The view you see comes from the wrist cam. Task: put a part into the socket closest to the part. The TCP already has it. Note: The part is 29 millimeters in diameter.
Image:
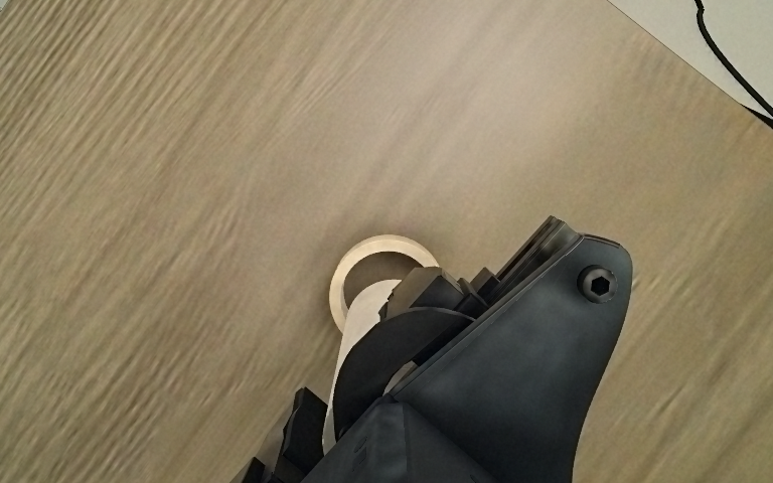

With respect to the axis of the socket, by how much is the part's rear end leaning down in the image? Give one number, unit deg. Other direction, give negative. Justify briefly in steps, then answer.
Leading end at (393, 326)
50 mm back along its center line: (395, 376)
If it were straight, that would be at (393, 375)
The difference has a component of 1.0 px down in the image
At about 4.06 px/mm, that's 1.0 / 4.06 = 0.2 mm
Its rear end leans asin(0.2 / 50) = 0° that way
So: 0
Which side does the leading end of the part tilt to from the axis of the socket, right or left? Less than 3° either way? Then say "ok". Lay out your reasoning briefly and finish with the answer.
Leading end at (393, 326)
50 mm back along its center line: (395, 376)
If it were straight, that would be at (393, 375)
The difference has a component of 2.5 px right
At about 4.19 px/mm, that's 2.5 / 4.19 = 0.6 mm
Its rear end leans asin(0.6 / 50) = 1° that way, so its leading end points left
So: ok
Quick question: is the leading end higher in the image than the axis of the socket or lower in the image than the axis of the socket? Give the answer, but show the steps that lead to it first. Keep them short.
Leading end at (393, 326), socket at (387, 298)
Gap along the axis ≈ 33.1 mm
Pushed straight in, it lands at (393, 303)
Its miss has a component of 5.5 px down in the image
Scale that way ≈ 2.84 px/mm
Offset = 5.5 / 2.84 = 1.9 mm
So: Lower
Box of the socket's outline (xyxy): [341, 251, 435, 343]
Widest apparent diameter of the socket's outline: 95 px
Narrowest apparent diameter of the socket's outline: 92 px
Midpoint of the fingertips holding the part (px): (381, 370)
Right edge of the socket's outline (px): (435, 298)
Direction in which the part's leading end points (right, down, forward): [0.00, -0.13, 0.99]
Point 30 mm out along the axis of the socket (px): (387, 317)
